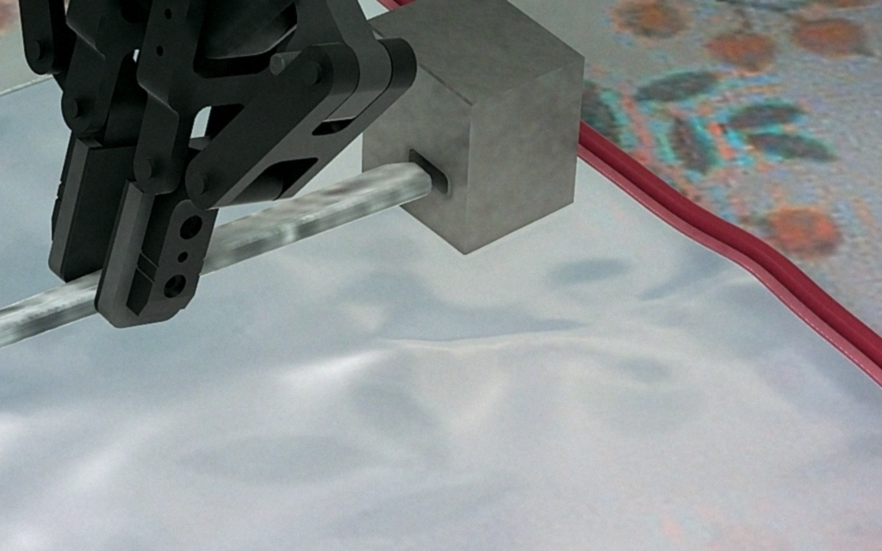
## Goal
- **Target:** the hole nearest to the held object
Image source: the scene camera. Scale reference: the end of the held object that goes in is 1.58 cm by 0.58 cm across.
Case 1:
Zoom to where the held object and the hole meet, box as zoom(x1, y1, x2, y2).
zoom(260, 70, 550, 360)
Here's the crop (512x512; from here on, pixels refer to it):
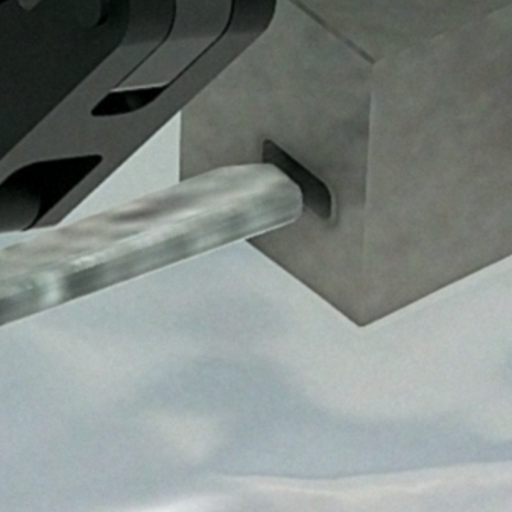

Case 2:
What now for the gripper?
Tilt the held object's back end 3° down in the image and 3° away from the camera, pivoting on its leading end. Turn it 15° clockwise, as seen from its back end. Then slide it straight in.
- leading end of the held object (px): (286, 182)
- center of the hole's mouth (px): (296, 179)
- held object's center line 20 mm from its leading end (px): (176, 222)
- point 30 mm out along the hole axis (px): (129, 251)
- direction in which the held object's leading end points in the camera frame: [0.78, -0.31, 0.54]
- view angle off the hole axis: 60°
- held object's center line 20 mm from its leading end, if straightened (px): (175, 230)
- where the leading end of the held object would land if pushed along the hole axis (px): (295, 178)
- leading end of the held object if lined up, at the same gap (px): (287, 183)
